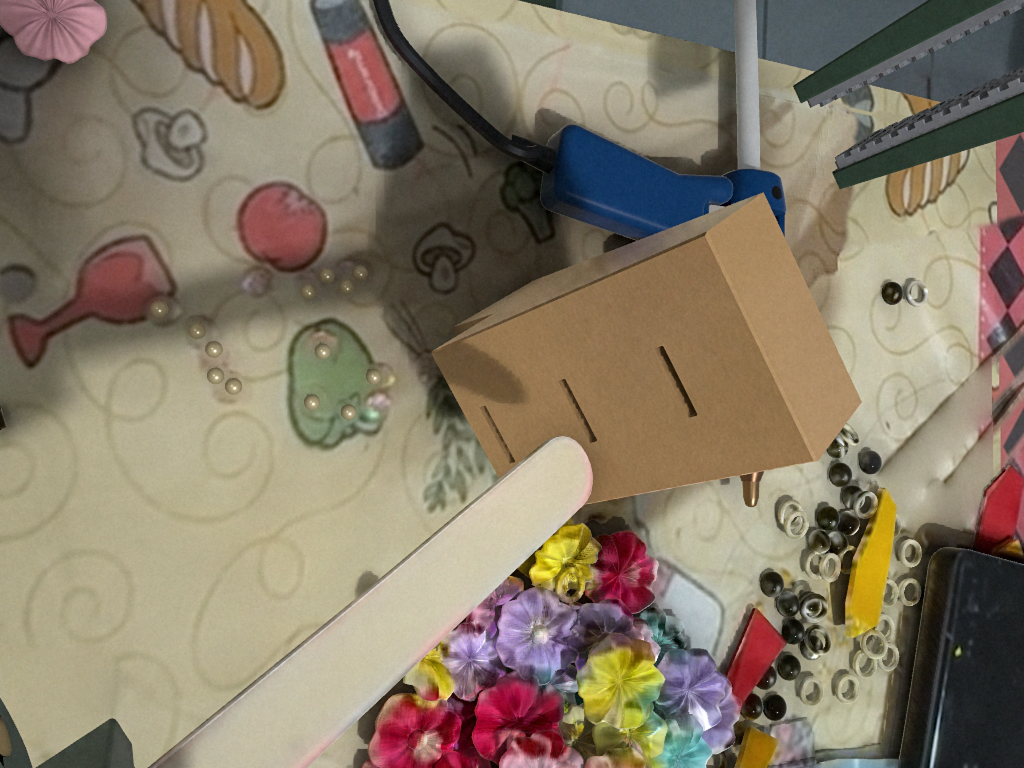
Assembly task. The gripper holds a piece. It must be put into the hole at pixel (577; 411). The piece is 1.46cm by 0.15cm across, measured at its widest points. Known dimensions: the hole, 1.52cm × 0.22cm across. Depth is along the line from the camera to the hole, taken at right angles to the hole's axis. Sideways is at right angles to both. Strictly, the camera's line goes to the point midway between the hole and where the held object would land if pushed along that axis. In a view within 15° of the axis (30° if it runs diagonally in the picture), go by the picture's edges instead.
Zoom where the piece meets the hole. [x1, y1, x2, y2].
[330, 310, 700, 680]
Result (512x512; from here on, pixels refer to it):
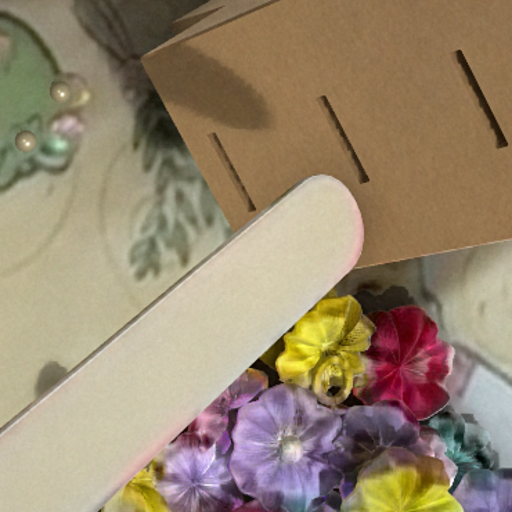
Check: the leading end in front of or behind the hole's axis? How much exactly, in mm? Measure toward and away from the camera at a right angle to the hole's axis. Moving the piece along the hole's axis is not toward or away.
In front, 5 mm
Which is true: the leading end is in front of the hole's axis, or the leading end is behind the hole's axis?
In front
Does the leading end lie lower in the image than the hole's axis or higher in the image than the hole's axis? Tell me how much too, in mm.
Lower, 8 mm
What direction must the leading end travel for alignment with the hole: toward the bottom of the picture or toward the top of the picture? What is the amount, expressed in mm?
Up, 8 mm
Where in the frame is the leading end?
(352, 201)
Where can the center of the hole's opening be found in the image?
(343, 139)
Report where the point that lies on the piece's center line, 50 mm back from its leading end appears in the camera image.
(118, 408)
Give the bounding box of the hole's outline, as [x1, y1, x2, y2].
[315, 94, 370, 184]
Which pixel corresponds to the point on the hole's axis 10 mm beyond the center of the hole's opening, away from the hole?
(306, 170)
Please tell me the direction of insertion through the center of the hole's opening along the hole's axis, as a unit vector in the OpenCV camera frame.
[0.60, -0.43, 0.68]
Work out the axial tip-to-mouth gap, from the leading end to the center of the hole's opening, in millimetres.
12 mm
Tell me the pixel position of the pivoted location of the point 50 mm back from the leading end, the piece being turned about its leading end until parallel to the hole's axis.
(118, 410)
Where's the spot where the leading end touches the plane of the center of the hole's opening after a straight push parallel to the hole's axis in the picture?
(395, 163)
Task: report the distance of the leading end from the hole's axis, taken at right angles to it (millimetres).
9 mm
